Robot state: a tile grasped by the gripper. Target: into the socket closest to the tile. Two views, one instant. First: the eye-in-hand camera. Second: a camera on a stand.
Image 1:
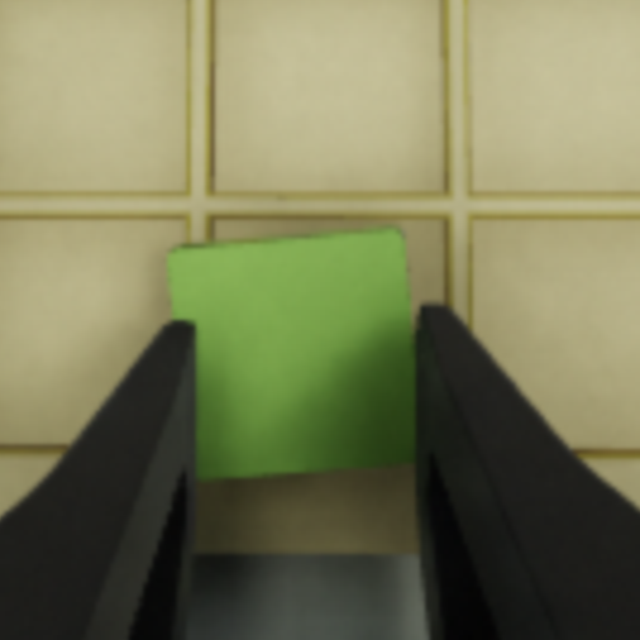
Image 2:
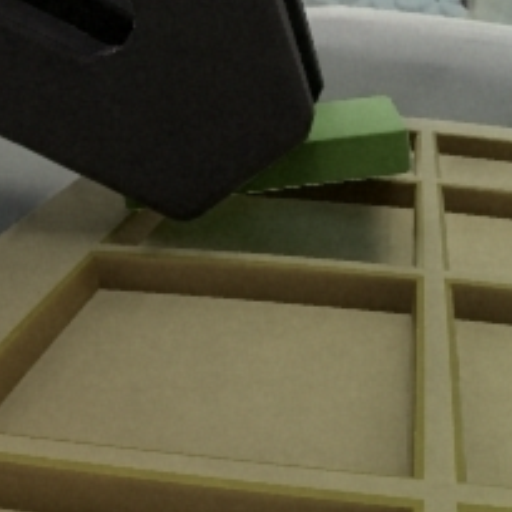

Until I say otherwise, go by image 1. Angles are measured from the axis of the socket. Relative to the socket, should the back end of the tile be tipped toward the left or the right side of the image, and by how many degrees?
Toward the right side, 2 degrees
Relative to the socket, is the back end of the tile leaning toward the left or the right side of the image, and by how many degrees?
Toward the left side, 2 degrees
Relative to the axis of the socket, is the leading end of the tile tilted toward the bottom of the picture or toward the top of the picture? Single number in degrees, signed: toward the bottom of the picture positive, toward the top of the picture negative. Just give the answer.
-10
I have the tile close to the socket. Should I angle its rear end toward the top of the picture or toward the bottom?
Top
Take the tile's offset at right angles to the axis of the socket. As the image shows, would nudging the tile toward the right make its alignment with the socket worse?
No
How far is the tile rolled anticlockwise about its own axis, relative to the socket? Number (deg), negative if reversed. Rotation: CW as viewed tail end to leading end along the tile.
+5
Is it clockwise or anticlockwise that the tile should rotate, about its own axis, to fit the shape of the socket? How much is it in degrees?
5° clockwise
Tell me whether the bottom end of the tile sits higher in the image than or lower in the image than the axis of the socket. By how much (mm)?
1.3 mm lower
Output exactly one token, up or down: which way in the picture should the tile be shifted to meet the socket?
up
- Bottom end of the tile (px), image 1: (297, 347)
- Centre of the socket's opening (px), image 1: (327, 333)
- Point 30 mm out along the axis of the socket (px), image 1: (323, 357)
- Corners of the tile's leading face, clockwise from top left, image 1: (171, 244), (402, 222), (424, 451), (196, 468)
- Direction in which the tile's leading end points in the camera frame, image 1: [0.05, -0.09, 0.99]
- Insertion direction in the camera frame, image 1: [0.03, 0.10, 1.00]
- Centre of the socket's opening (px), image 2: (281, 205)
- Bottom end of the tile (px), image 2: (274, 163)
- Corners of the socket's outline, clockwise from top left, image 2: (106, 242), (186, 165), (417, 181), (417, 265)
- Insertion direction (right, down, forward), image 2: [-0.04, 0.85, 0.52]
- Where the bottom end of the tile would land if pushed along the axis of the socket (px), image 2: (273, 195)
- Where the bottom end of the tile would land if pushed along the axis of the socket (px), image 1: (299, 345)
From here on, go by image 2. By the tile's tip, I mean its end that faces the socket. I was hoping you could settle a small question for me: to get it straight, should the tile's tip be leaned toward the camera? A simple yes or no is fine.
No
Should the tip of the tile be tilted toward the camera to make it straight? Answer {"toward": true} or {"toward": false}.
{"toward": false}
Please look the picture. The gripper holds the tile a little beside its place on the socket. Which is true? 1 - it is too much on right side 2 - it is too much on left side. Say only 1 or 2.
2
